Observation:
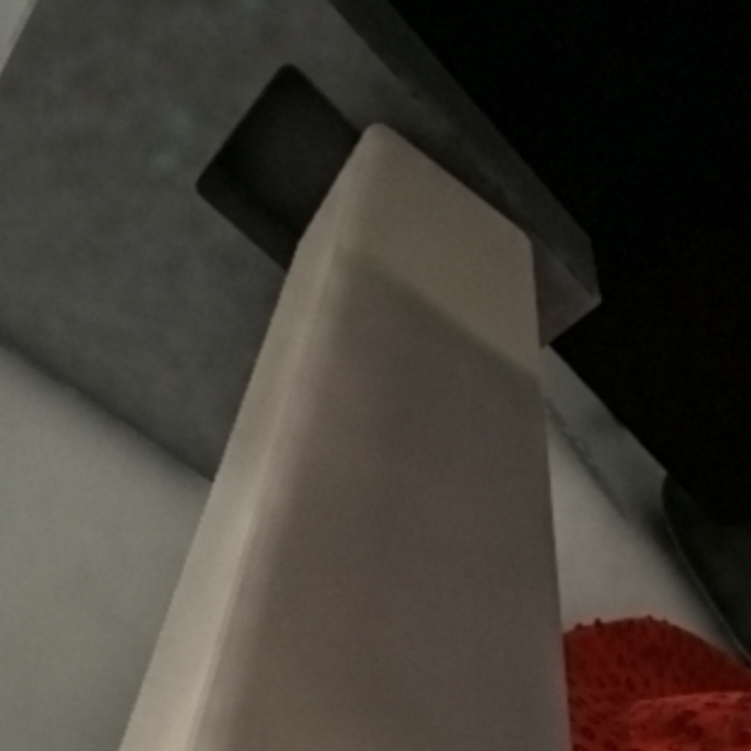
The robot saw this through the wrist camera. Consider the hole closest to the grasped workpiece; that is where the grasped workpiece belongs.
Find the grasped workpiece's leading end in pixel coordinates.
[415, 239]
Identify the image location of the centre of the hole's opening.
[319, 206]
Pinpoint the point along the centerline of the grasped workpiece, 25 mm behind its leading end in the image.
[403, 308]
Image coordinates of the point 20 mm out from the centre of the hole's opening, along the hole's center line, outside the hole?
[302, 259]
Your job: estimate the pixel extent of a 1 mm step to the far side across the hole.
5.7
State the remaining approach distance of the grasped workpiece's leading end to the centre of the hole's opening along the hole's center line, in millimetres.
2.3 mm
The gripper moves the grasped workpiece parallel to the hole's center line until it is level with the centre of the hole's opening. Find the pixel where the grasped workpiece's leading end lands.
[416, 233]
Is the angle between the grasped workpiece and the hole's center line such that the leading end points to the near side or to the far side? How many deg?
1° to the far side
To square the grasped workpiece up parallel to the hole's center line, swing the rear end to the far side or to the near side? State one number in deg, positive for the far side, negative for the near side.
+1
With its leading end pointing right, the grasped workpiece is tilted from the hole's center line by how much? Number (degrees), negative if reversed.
+1
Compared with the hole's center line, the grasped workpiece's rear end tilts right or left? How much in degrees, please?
1° left
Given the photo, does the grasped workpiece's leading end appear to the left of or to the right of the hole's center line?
Right
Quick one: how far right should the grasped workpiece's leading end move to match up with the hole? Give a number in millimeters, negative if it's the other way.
-17.6
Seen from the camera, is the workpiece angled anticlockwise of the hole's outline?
Yes
